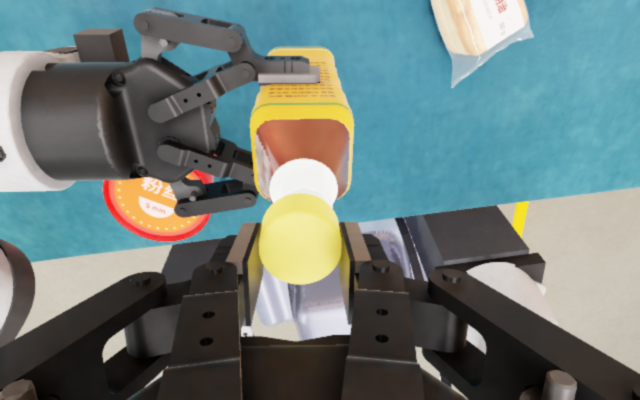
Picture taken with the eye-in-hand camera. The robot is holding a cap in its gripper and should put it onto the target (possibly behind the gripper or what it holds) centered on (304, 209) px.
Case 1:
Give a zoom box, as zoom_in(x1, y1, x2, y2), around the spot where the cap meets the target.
zoom_in(240, 140, 380, 280)
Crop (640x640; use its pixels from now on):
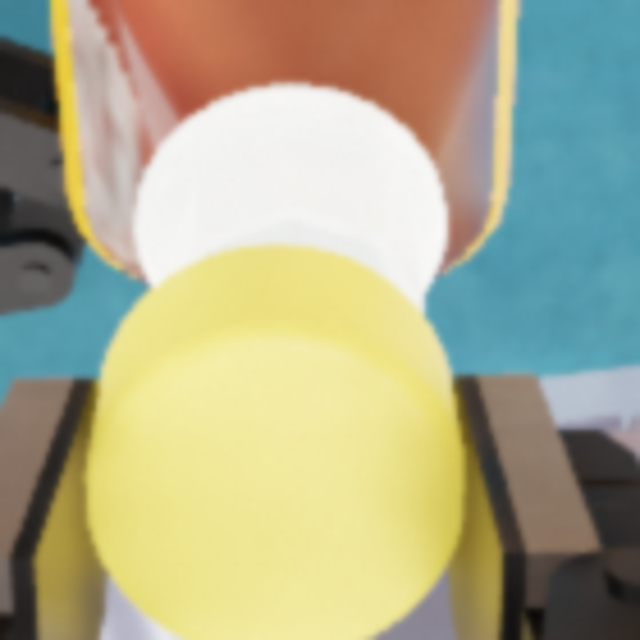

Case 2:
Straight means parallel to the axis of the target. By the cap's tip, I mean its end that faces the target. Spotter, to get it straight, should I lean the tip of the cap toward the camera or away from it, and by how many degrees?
Toward the camera, 10°

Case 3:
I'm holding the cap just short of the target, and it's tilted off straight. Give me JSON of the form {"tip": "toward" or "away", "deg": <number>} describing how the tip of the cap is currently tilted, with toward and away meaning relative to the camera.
{"tip": "away", "deg": 10}

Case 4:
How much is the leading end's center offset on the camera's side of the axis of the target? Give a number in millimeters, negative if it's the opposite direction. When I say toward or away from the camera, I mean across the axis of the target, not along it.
4.0

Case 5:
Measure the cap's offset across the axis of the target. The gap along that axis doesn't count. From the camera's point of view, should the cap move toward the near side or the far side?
Toward the far side.

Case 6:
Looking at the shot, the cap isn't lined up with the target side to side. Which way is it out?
Left

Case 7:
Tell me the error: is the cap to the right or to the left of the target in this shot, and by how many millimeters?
To the left, 1.7 millimeters

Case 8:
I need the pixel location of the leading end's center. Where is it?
(276, 407)

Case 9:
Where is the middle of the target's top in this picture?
(293, 318)

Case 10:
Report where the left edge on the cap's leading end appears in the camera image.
(97, 410)

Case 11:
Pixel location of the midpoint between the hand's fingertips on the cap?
(278, 514)

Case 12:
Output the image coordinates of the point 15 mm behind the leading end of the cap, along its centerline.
(277, 490)

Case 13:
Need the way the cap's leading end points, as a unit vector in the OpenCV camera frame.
[-0.05, -0.37, 0.93]

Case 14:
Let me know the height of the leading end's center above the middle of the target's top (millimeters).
20.3 mm

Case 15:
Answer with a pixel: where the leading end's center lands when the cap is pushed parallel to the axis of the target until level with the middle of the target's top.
(275, 283)

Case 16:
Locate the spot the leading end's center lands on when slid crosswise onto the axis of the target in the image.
(295, 444)

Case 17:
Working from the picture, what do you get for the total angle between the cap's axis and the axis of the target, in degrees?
10°

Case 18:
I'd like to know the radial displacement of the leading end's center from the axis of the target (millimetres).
4.4 mm
